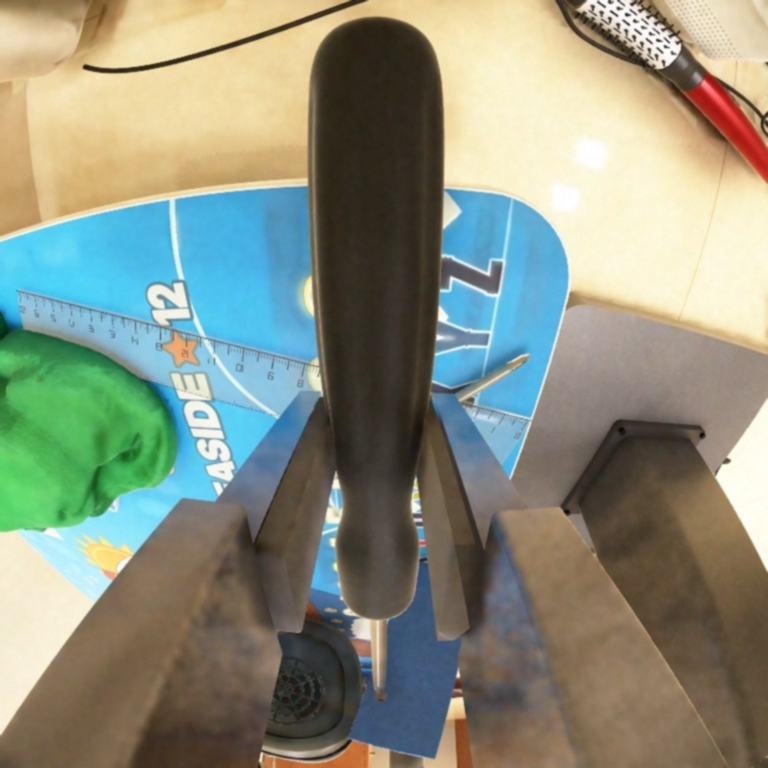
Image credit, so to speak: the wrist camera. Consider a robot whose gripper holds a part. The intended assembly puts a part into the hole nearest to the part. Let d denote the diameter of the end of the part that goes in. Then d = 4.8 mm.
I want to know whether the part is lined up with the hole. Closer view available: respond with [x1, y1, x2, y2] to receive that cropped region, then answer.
[330, 640, 430, 740]
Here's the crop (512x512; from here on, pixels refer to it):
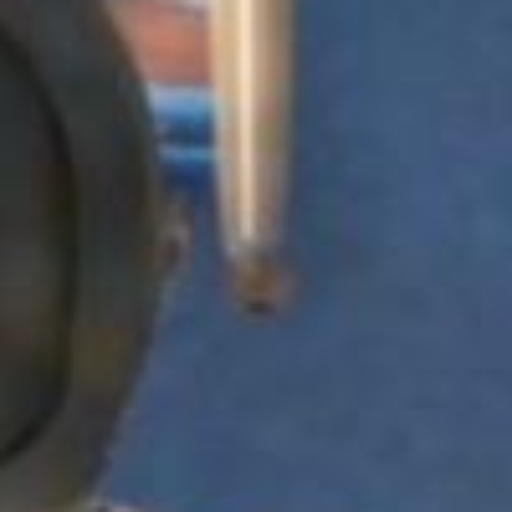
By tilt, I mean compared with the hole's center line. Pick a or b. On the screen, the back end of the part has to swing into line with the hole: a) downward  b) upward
a
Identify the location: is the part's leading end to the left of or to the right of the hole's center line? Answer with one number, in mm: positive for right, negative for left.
-0.6
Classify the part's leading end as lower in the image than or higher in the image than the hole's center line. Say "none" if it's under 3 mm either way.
none
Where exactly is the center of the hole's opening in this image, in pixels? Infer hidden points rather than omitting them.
(259, 283)
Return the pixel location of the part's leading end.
(254, 262)
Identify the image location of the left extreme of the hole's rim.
(228, 283)
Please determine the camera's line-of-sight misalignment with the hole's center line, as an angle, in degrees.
8 deg
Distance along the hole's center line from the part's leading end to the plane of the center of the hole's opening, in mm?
Unclear when looking along the axis: probably 9 to 29 mm. A side view would help.
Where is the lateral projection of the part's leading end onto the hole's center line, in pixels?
(262, 243)
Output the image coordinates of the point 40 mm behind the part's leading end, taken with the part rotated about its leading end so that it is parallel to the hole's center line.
(259, 173)
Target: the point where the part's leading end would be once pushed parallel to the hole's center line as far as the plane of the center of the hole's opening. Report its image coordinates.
(252, 300)
